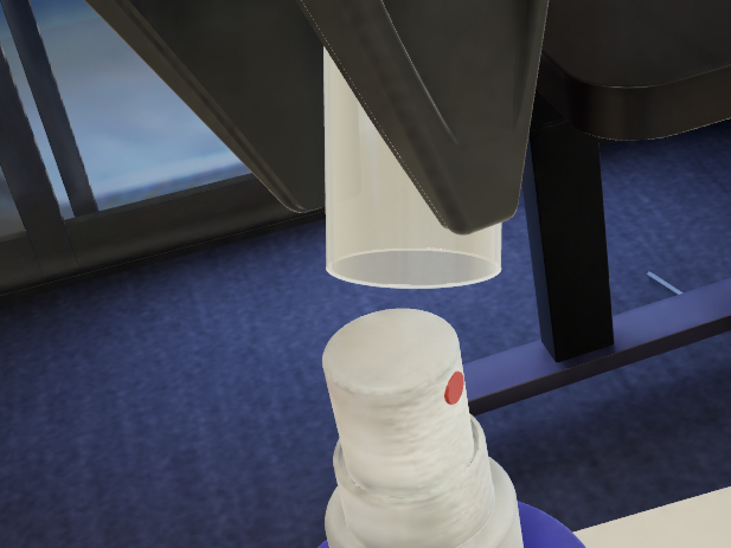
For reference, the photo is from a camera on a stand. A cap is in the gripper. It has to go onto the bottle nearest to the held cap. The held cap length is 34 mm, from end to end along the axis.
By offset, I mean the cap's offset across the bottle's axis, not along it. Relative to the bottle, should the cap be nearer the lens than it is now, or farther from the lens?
Nearer
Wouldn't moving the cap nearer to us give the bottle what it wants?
Yes
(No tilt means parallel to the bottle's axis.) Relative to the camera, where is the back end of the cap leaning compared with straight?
Away from the camera
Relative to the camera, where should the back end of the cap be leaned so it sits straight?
Toward the camera
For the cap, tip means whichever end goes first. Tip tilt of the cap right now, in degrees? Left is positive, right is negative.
+10°
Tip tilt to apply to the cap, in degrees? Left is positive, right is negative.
-10°
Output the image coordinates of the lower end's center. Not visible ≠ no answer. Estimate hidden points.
(414, 268)
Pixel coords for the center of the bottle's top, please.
(389, 345)
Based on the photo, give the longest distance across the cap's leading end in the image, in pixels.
175 px
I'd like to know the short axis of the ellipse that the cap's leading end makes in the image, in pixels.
39 px
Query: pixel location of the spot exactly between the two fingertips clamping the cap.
(402, 215)
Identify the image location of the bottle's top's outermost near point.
(396, 388)
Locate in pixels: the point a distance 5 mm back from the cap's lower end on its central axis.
(414, 229)
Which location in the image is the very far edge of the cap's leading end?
(404, 249)
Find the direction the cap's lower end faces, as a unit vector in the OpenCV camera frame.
[-0.02, 0.96, 0.29]
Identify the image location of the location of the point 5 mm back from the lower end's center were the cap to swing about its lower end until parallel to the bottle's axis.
(408, 235)
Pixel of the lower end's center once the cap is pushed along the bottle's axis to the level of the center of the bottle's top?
(421, 307)
